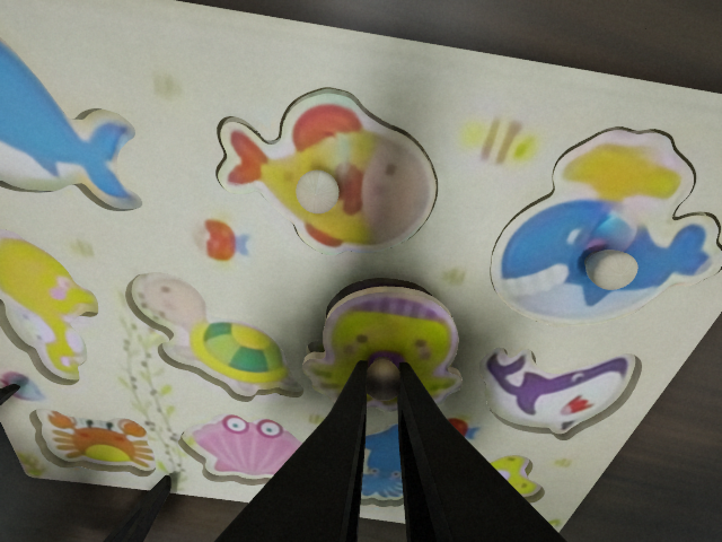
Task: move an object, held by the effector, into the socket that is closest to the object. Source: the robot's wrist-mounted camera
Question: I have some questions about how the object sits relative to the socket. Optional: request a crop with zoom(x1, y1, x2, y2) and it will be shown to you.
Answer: zoom(250, 200, 530, 480)
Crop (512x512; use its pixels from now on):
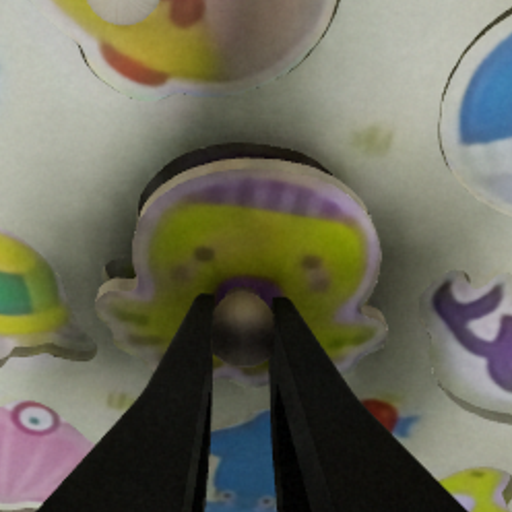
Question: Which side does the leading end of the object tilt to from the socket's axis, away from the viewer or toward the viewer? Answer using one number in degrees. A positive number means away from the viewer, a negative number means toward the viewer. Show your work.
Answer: If it were straight, the object would be seen about 40° from end-on
It's seen about 44° from end-on
Its back end leans 44 - 40 = 4° away from the viewer, so its leading end points toward the viewer
Answer: -4
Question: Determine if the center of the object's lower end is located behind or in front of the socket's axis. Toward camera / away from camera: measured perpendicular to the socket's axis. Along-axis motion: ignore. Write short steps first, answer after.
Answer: Leading end at [246, 286], socket at [239, 267]
Gap along the axis ≈ 12.5 mm
Pushed straight in, it lands at [244, 249]
Its miss has a component of 17.8 px toward the viewer
Scale that way ≈ 3.66 px/mm
Offset = 17.8 / 3.66 = 4.9 mm
Answer: In front
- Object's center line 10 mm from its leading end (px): [247, 325]
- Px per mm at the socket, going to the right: 4.4
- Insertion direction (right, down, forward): [0.03, -0.41, 0.91]
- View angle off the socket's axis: 38°
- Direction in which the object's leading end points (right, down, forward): [0.04, -0.47, 0.88]
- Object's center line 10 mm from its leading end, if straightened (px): [248, 322]
